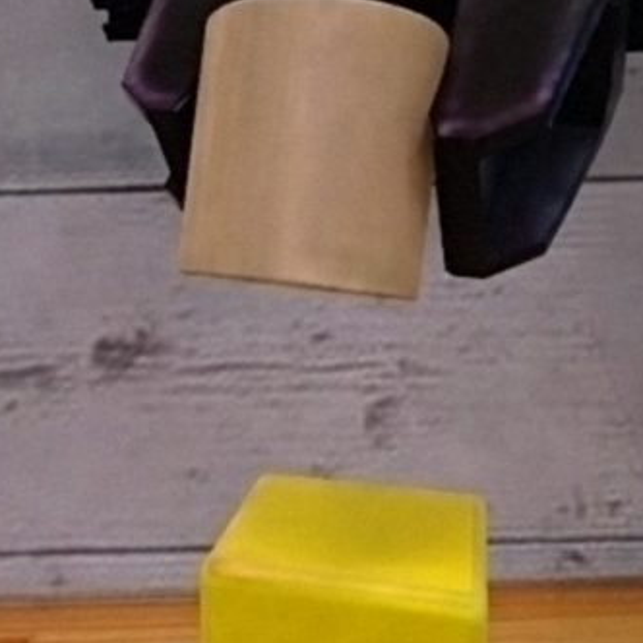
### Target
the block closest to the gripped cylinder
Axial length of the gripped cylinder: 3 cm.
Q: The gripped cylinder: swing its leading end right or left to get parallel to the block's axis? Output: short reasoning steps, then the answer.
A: Leading end at (295, 287)
20 mm back along its center line: (315, 118)
If it were straight, that would be at (294, 114)
The difference has a component of 20.4 px right
At about 8.71 px/mm, that's 20.4 / 8.71 = 2.3 mm
Its rear end leans asin(2.3 / 20) = 7° that way, so its leading end points left
Answer: right
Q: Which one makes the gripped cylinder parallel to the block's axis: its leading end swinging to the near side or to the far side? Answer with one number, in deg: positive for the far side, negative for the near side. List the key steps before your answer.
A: If it were straight, the gripped cylinder would be seen about 80° from end-on
It's seen about 91° from end-on
Its rear end leans 91 - 80 = 11° to the far side, so its leading end points to the near side
Answer: +11
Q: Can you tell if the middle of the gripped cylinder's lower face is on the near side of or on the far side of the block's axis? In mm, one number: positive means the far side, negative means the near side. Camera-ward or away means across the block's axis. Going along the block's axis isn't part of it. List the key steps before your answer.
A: Leading end at (295, 287), block at (353, 524)
Gap along the axis ≈ 28.4 mm
Pushed straight on, it lands at (296, 514)
Its miss has a component of 7.6 px to the far side
Scale that way ≈ 3.61 px/mm
Offset = 7.6 / 3.61 = 2.1 mm
Answer: +2.1
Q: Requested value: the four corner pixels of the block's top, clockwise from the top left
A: (260, 468), (486, 491), (488, 605), (196, 564)
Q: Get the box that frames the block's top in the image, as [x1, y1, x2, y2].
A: [196, 468, 488, 605]
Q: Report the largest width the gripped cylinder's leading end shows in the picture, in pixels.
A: 243 px
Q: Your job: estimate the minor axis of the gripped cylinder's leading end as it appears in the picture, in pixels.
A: 3 px
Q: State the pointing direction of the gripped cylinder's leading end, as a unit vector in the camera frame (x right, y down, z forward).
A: [-0.12, 0.99, -0.01]
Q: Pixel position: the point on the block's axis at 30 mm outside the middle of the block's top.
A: (355, 276)
